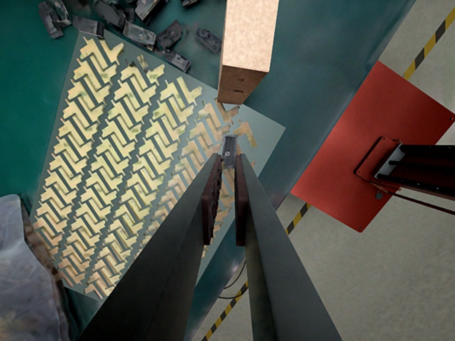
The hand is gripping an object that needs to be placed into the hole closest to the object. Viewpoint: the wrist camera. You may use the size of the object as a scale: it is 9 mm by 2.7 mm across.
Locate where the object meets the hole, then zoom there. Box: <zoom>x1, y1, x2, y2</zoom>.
<zoom>180, 70, 300, 190</zoom>
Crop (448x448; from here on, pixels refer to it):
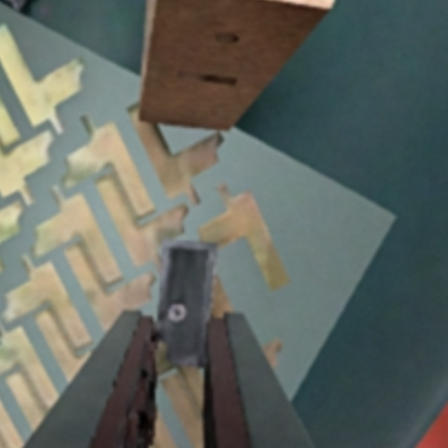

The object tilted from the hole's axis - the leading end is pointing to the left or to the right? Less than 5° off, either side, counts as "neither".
neither

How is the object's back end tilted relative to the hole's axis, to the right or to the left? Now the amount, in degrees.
1° right

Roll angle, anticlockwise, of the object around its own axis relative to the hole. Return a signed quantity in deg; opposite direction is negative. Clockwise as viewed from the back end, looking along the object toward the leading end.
14

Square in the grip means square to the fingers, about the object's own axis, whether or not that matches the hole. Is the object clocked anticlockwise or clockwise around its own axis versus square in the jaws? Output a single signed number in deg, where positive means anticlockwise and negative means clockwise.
6

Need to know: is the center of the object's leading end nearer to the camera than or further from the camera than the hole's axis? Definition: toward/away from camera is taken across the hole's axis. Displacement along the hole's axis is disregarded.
Nearer
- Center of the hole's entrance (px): (206, 78)
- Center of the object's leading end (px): (190, 240)
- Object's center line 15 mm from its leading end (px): (182, 330)
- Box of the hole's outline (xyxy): [176, 70, 238, 85]
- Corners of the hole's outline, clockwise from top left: (178, 70), (238, 79), (233, 85), (176, 77)
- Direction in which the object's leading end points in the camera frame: [0.09, -0.98, -0.18]
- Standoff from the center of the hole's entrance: 26 mm
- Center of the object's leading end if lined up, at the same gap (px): (190, 241)
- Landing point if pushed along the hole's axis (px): (207, 71)
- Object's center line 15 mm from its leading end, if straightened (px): (181, 330)
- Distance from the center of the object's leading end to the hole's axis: 3 mm
